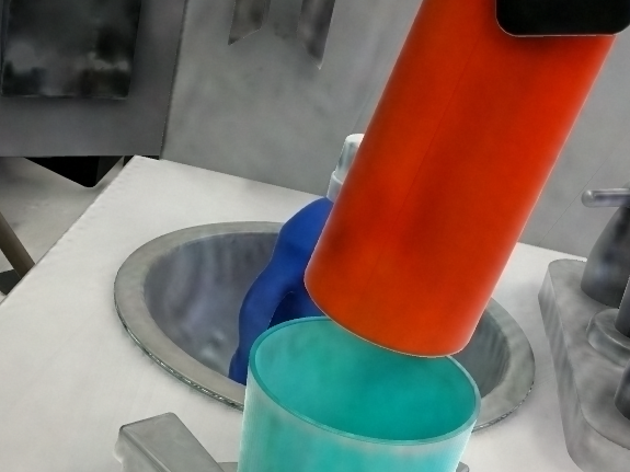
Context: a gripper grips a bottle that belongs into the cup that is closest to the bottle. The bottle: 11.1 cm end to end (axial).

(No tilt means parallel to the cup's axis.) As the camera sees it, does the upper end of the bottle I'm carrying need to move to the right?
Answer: No
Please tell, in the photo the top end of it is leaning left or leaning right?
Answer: right
